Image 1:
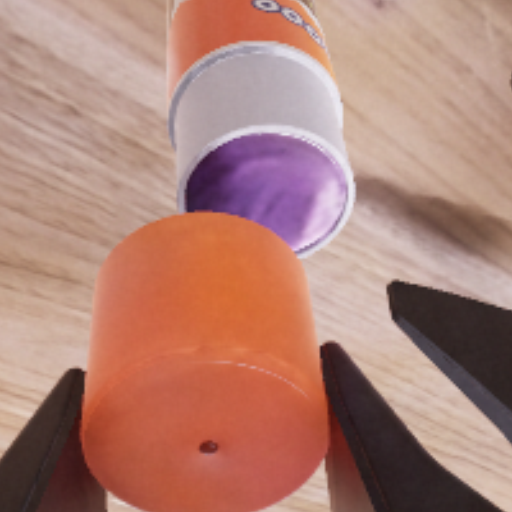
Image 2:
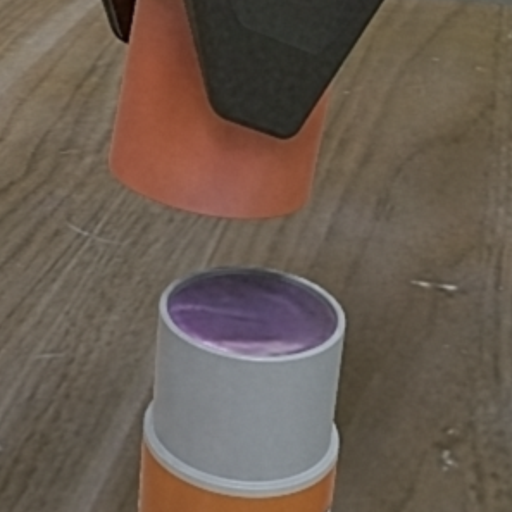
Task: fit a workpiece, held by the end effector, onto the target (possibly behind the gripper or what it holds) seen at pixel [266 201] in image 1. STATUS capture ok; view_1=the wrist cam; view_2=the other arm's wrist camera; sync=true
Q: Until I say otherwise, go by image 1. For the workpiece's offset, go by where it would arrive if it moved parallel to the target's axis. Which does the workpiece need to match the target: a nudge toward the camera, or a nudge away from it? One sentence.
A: It needs a nudge toward the camera.
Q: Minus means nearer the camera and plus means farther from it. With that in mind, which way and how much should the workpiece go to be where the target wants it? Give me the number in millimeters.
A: -2.8 mm
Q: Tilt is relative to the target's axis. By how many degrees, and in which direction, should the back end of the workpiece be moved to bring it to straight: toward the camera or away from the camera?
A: 6.4°, away from the camera
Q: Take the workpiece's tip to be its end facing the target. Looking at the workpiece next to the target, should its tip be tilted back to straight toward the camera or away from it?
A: Its tip should be tilted back toward the camera.
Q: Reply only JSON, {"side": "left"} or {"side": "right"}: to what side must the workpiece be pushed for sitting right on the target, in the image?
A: {"side": "right"}
